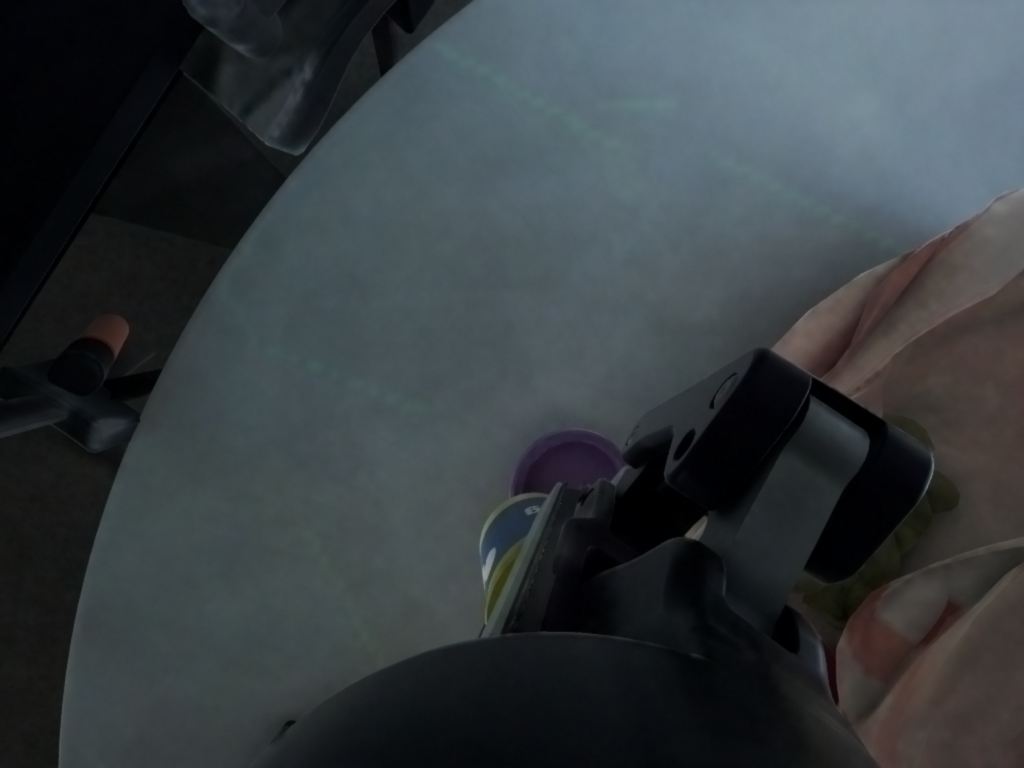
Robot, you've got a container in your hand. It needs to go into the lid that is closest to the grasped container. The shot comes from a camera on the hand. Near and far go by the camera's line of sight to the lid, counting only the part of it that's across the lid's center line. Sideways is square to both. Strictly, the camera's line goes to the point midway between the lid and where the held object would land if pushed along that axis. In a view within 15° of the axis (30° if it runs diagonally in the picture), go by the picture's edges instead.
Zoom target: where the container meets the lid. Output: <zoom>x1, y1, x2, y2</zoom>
<zoom>280, 260, 680, 660</zoom>
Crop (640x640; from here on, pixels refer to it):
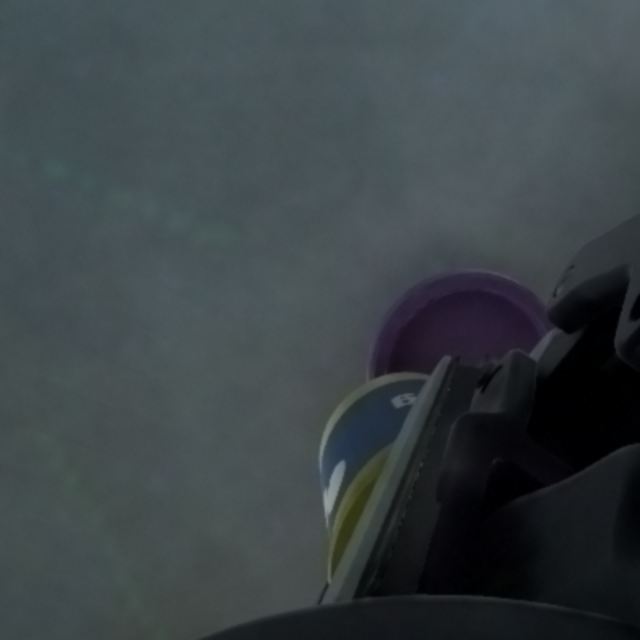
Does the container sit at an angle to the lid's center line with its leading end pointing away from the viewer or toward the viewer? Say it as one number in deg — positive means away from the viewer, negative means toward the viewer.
-1
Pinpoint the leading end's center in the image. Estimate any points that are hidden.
(400, 451)
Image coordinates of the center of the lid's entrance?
(471, 375)
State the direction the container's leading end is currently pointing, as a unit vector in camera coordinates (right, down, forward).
[-0.17, -0.13, 0.98]
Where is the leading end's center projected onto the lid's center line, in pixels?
(490, 399)
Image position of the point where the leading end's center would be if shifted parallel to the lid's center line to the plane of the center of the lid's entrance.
(388, 423)
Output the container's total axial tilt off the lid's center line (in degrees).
2 degrees
